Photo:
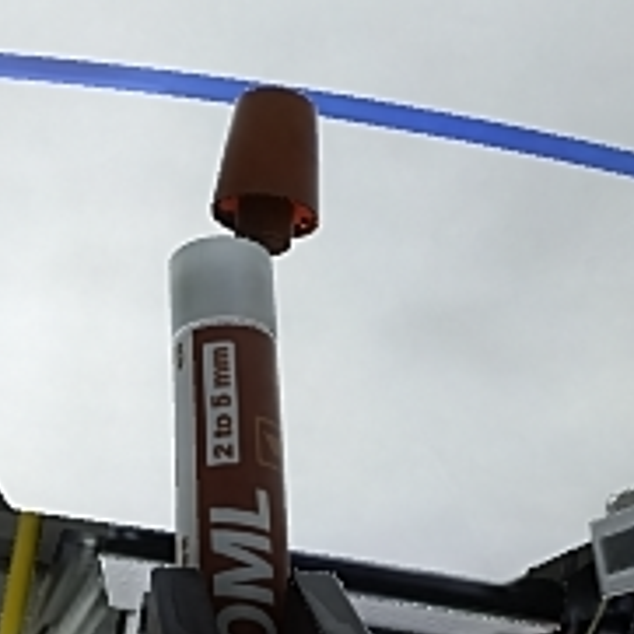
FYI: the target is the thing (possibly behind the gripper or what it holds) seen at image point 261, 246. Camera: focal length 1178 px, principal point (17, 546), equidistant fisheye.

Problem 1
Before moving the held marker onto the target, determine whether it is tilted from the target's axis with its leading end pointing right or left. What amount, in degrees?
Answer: Left, 8.9°
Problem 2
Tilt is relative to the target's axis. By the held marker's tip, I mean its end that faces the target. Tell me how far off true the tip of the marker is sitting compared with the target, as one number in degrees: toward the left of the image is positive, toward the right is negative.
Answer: 8.9°
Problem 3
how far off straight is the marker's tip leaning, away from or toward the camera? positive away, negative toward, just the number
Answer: +9.9°
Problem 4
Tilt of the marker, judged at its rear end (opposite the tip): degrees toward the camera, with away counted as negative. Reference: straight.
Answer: 9.9°
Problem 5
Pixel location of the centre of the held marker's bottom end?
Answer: (220, 263)
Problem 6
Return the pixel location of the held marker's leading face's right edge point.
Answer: (271, 263)
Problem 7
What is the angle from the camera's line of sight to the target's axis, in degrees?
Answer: 66.1°
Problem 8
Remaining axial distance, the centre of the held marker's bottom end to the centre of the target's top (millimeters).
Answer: 3.9 mm
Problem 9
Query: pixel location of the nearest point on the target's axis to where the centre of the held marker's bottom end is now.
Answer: (259, 266)
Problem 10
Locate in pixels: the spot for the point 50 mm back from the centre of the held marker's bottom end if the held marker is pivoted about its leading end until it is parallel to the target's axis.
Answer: (180, 549)
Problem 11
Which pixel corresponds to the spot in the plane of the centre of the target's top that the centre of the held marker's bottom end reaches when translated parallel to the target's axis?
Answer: (222, 242)
